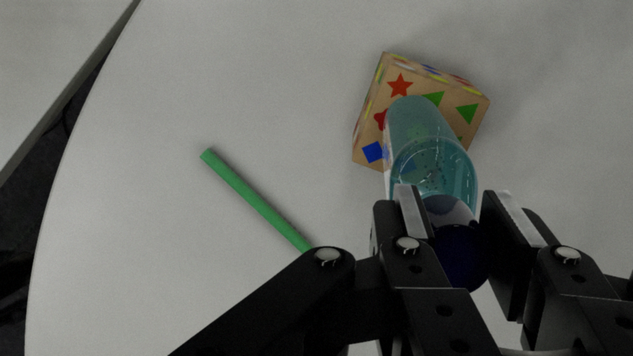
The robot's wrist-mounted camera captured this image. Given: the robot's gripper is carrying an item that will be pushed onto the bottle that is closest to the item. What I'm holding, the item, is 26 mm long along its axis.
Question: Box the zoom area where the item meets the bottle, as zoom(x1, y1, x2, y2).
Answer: zoom(370, 140, 510, 280)
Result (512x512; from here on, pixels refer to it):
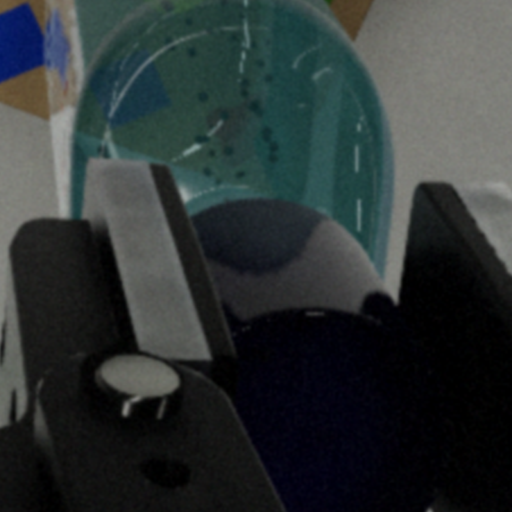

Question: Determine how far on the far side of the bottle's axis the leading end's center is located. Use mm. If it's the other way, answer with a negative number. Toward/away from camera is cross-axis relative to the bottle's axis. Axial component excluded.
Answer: 0

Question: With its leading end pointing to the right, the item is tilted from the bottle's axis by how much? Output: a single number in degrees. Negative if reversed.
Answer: -1

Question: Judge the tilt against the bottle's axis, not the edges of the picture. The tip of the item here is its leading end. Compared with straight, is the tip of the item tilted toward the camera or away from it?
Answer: The tip is tilted 2° away from the camera.

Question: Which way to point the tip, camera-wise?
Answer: Toward the camera.

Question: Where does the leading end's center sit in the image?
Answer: x=253, y=313

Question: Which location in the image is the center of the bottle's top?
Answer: x=241, y=270

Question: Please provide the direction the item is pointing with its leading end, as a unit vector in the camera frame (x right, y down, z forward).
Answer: [0.08, -0.31, 0.95]

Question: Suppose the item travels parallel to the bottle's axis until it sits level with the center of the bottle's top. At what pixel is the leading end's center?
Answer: x=241, y=271

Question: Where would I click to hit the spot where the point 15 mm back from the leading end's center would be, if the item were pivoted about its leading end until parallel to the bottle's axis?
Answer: x=277, y=390
